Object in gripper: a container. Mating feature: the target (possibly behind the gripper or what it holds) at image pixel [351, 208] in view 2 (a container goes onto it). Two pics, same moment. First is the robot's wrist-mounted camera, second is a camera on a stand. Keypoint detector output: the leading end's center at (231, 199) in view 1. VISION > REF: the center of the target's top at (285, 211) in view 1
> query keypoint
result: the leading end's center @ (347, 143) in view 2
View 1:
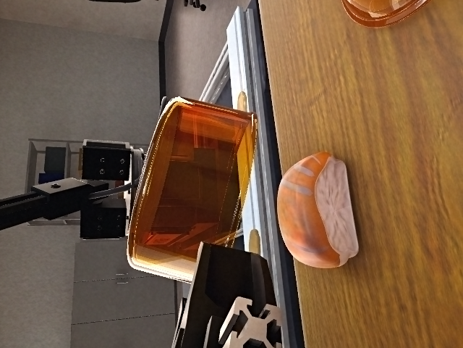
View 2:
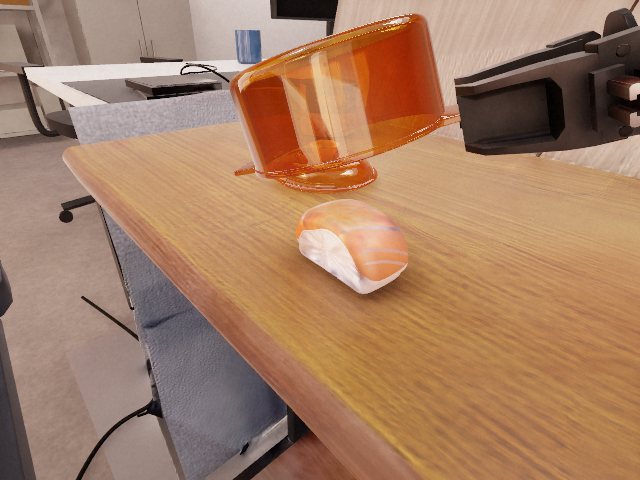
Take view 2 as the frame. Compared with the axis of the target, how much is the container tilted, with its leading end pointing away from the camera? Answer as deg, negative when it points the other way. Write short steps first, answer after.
If it were straight, the container would be seen about 75° from end-on
It's seen about 81° from end-on
Its rear end leans 81 - 75 = 6° further from the camera, so its leading end points nearer to the camera
=> -6

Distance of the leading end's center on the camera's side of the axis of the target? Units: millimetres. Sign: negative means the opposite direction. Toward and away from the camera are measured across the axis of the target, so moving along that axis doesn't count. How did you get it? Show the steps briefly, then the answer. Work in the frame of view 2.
View 2: leading end at (347, 143), target at (351, 208)
View 1: leading end at (231, 199), target at (285, 211)
Let g be the gap along the axis, d the offset away from view 2's camera, and s the offset to the right in view 2
s ≈ -3.3 mm
In view 2 it looks 28.5 mm out along the axis: 0.91 g + 0.42 d = 28.5
In view 1 it looks -6.1 mm across the axis (down is positive): -0.81 d + 0.58 s = -6.1
Solving: g = 28.9 mm, d = 5.2 mm
=> -5.2
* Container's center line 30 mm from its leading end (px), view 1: (170, 184)
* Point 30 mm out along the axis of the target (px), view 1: (229, 212)
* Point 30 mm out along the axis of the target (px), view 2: (355, 144)
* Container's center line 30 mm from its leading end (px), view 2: (328, 71)
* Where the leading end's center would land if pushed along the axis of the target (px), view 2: (344, 203)
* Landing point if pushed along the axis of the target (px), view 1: (285, 199)
